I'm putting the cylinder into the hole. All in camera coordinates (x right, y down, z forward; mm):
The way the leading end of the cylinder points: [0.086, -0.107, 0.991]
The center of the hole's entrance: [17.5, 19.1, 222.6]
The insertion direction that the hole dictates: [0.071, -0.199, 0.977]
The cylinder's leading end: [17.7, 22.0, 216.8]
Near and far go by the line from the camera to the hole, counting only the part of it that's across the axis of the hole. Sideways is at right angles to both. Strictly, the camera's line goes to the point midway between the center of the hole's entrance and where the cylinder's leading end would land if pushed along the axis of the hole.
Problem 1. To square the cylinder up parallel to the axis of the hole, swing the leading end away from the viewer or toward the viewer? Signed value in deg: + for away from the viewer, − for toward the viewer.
-5

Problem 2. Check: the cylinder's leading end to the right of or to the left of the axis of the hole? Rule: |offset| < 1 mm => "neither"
neither

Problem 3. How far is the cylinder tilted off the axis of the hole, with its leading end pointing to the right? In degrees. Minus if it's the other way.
1

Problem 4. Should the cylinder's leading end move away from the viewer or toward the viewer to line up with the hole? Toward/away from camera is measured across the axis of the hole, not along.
Toward
